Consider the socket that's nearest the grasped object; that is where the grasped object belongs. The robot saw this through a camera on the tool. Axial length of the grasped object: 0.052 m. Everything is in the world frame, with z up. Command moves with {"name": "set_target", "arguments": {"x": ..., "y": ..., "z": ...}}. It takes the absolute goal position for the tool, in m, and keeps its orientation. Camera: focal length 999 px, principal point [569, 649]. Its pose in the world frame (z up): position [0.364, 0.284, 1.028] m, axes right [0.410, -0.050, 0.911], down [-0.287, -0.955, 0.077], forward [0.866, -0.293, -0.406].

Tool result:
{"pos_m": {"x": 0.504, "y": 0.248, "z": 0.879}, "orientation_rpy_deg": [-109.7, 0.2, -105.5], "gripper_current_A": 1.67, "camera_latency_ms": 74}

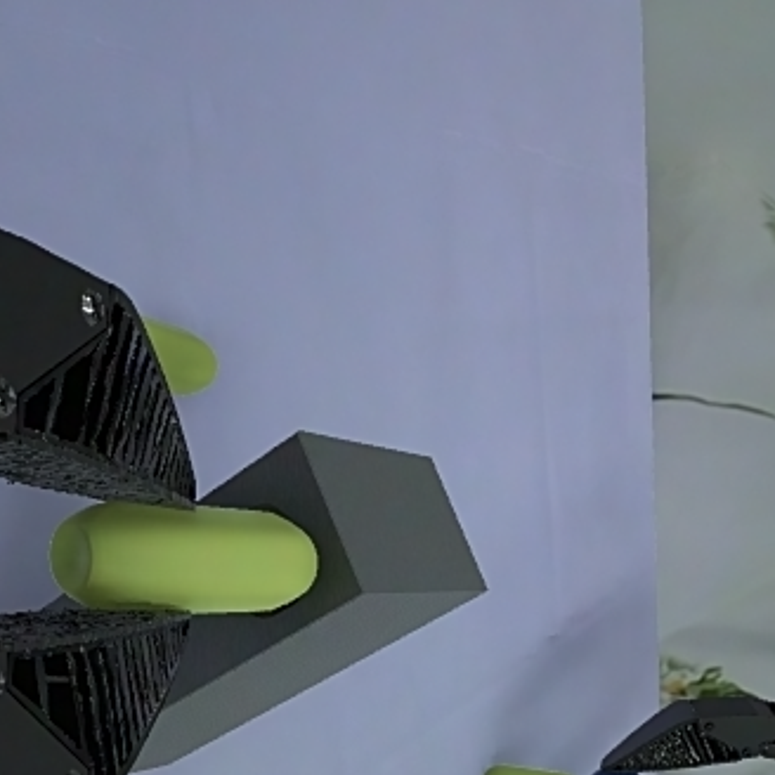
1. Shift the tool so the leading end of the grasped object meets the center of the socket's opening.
{"name": "set_target", "arguments": {"x": 0.505, "y": 0.248, "z": 0.869}}
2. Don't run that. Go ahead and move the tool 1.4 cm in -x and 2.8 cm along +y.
{"name": "set_target", "arguments": {"x": 0.490, "y": 0.276, "z": 0.879}}
